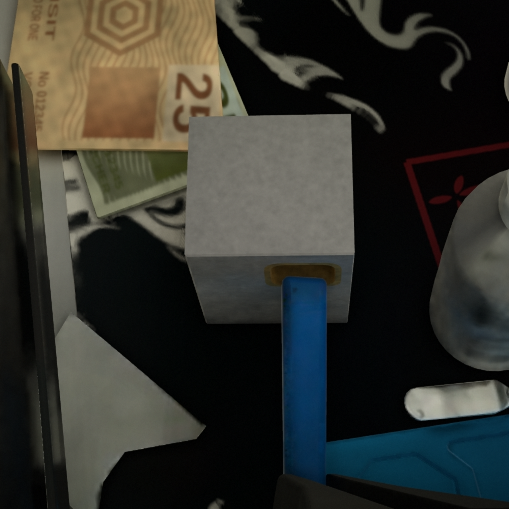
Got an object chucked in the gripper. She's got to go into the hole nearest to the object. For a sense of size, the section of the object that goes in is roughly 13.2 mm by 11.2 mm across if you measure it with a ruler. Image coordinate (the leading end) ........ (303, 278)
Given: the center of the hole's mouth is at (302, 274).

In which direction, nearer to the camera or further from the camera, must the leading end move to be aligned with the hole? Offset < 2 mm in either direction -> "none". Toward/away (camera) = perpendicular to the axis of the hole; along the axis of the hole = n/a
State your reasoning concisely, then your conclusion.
Leading end at (303, 278), hole at (302, 274)
Gap along the axis ≈ 1.1 mm
Pushed straight in, it lands at (303, 275)
Its miss has a component of 0.1 px further from the camera
Scale that way ≈ 1.14 px/mm
Offset = 0.1 / 1.14 = 0.1 mm
So: none
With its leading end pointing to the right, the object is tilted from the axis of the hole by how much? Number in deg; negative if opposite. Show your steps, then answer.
Leading end at (303, 278)
50 mm back along its center line: (304, 450)
If it were straight, that would be at (305, 447)
The difference has a component of 1.3 px to the left
At about 3.56 px/mm, that's 1.3 / 3.56 = 0.4 mm
Its tail end leans asin(0.4 / 50) = 0° that way
So: 0
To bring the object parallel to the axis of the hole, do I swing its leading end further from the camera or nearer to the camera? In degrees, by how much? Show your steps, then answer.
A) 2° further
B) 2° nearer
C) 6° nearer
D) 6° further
If it were straight, the object would be seen about 70° from end-on
It's seen about 76° from end-on
Its tail end leans 76 - 70 = 6° further from the camera, so its leading end points nearer to the camera
So: D
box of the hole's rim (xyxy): [270, 264, 335, 284]
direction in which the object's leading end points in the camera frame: [0.01, -0.96, 0.27]
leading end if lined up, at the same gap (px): (302, 278)
